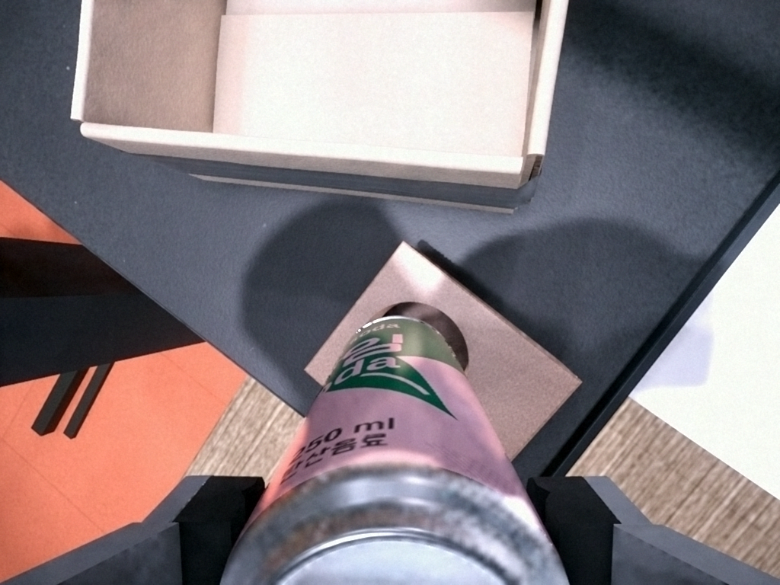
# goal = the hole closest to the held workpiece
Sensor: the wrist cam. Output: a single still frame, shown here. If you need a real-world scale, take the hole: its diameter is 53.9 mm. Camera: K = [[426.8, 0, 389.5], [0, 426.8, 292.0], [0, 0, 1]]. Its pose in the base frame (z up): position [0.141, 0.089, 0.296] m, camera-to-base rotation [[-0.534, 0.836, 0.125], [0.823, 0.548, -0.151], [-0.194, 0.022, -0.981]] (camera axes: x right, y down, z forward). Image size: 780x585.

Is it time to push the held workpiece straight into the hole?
Not yet. Tilt the held workpiece's tail end 10° left and 5° up in the image, pivoting on its leading end. Shift the held workpiece 3.7 mm right and 4.0 mm up in the image. Then guide it straight in.
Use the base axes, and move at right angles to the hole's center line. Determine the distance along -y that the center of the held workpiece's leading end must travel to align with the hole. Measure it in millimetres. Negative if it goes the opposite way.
-0.9
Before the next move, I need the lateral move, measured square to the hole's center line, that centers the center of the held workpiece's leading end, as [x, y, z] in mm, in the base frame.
[-5.3, 0.9, 0.0]
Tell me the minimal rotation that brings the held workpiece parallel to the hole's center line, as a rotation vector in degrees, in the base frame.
[11, 1, 0]
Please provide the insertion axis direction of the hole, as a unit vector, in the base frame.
[0.00, 0.00, -1.00]
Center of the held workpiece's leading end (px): [397, 373]
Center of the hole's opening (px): [410, 359]
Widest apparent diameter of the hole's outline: 116 px
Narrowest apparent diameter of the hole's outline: 111 px
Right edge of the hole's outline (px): [468, 361]
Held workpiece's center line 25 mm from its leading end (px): [397, 392]
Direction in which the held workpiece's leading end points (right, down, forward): [0.02, -0.11, 0.99]
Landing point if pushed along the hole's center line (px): [402, 367]
